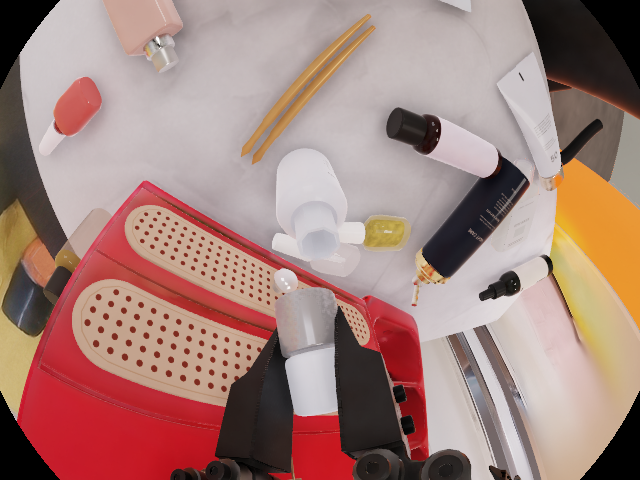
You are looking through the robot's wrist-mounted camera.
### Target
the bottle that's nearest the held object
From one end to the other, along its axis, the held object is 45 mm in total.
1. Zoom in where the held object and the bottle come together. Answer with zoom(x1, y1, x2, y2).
zoom(150, 180, 400, 430)
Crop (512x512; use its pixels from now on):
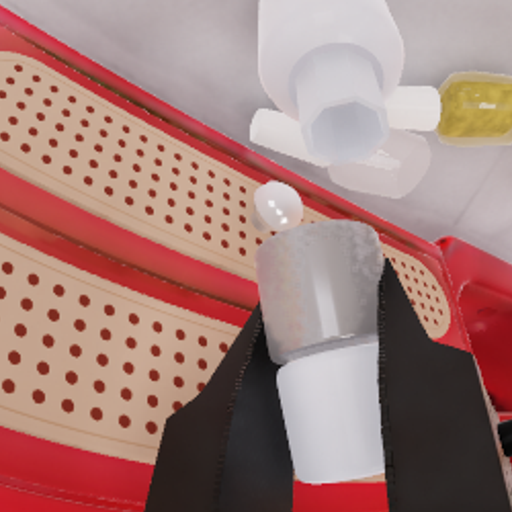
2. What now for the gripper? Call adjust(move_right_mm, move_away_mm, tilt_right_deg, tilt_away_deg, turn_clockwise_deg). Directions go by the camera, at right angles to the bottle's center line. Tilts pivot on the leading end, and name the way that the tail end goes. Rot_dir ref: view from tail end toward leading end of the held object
adjust(10.0, -8.5, -3, -15, 0)
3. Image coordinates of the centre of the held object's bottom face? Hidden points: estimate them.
(315, 245)
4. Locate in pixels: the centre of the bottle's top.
(346, 132)
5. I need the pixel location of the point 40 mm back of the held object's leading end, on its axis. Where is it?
(359, 445)
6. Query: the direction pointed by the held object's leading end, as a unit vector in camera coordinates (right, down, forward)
[-0.21, -0.80, 0.56]
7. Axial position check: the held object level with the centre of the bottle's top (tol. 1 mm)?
no
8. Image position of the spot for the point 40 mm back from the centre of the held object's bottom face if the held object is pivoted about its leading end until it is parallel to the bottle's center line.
(342, 442)
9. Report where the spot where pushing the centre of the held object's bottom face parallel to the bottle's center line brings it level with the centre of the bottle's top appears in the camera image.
(306, 166)
